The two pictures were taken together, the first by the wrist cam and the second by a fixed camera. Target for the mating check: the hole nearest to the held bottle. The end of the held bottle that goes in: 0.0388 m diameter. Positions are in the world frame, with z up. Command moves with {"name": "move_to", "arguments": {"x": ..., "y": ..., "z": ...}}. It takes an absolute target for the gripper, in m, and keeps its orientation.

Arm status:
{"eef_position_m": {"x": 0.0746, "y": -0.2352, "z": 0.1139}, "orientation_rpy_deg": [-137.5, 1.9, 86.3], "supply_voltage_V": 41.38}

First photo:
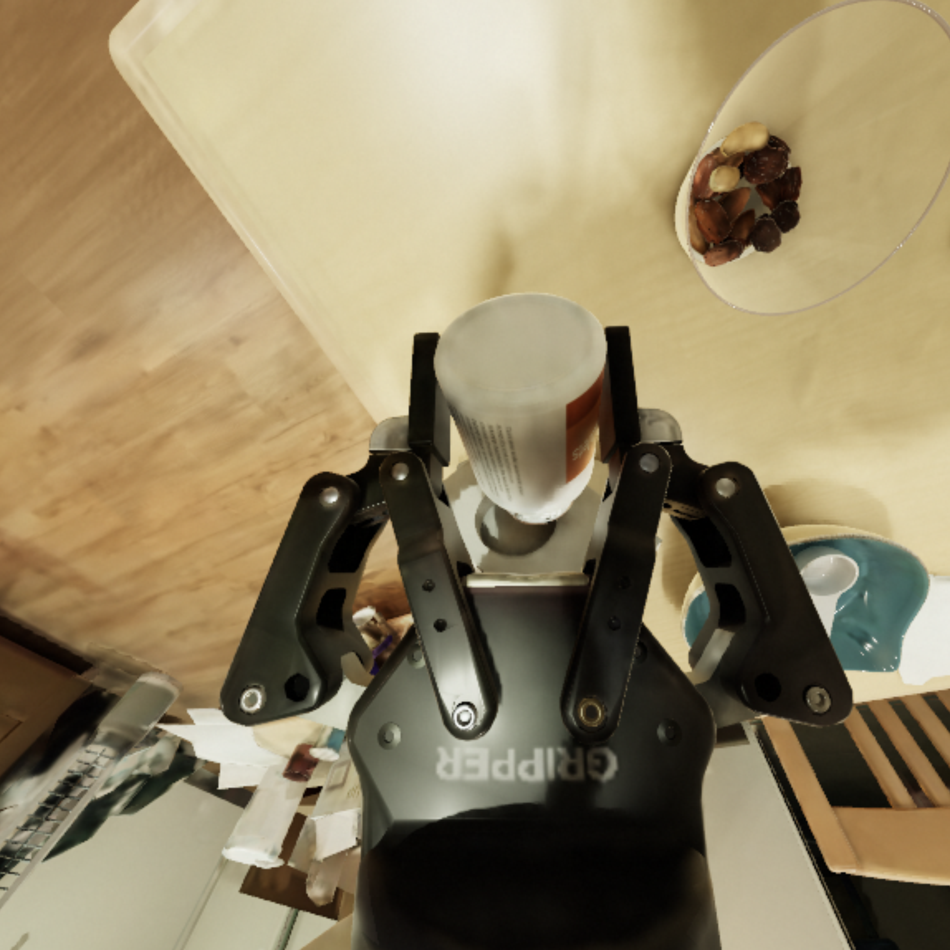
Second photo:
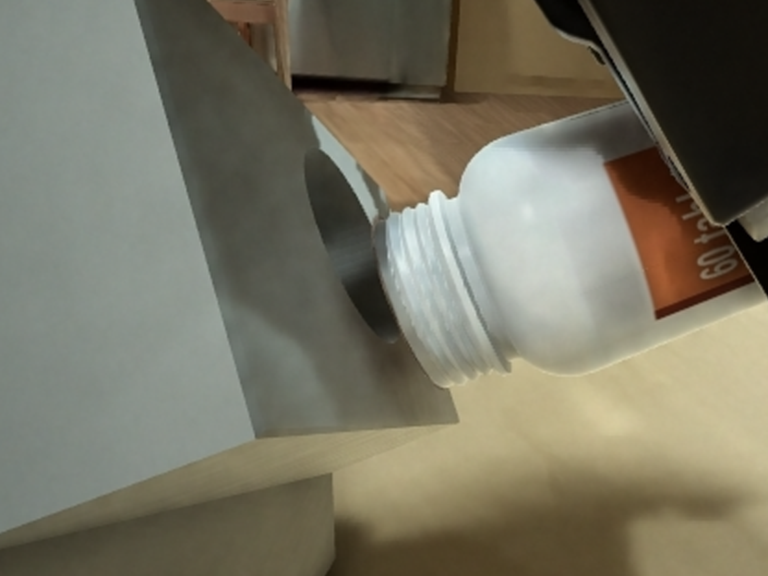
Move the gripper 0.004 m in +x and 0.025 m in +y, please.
{"name": "move_to", "arguments": {"x": 0.0786, "y": -0.2102, "z": 0.1139}}
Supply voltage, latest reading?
41.38 V
